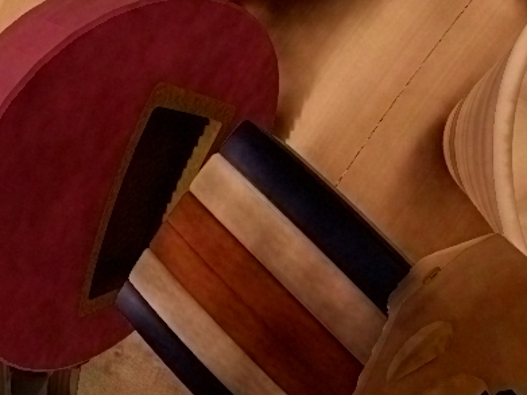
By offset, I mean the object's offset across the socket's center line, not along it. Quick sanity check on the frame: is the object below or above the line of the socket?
Above
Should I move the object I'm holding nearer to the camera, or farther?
I should move it farther.
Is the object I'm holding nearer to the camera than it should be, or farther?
It's nearer than it should be.
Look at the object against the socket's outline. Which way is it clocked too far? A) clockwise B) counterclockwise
A
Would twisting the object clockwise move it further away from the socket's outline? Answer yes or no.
Yes
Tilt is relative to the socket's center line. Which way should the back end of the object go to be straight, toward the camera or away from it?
Toward the camera, by 2°.
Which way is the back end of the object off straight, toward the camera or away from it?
Away from the camera, by 2°.
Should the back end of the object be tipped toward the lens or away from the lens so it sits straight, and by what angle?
Toward the lens, 2°
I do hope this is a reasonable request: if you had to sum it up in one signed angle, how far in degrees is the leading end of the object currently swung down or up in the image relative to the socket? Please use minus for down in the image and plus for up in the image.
+10°
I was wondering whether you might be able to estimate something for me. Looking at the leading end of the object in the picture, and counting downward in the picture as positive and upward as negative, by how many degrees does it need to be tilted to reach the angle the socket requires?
+10°
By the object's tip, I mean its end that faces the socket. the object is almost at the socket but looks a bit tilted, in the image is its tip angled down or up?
its tip is angled up.
